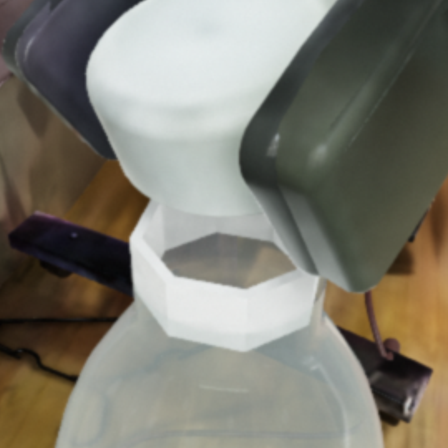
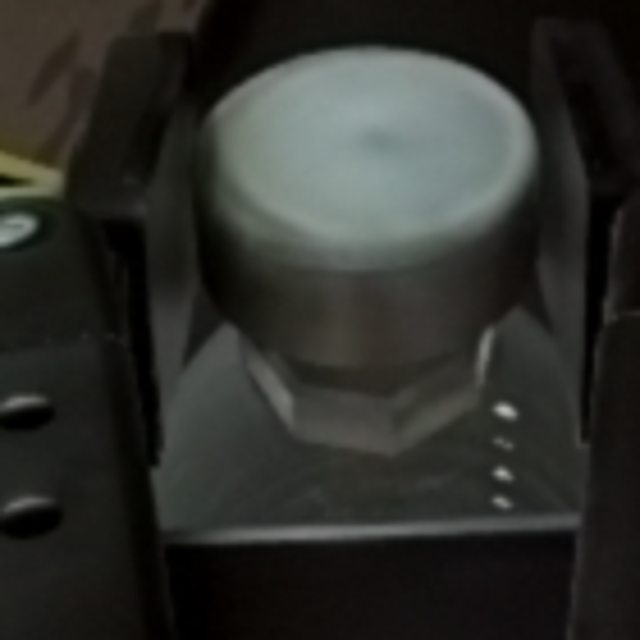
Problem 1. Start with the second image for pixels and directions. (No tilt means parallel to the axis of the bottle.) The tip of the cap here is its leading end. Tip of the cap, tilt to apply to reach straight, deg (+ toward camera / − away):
-15.6°

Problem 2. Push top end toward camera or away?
toward

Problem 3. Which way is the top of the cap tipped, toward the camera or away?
away

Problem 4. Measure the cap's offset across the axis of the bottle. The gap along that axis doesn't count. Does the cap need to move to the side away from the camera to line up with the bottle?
Yes

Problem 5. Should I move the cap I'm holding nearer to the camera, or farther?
I should move it farther.
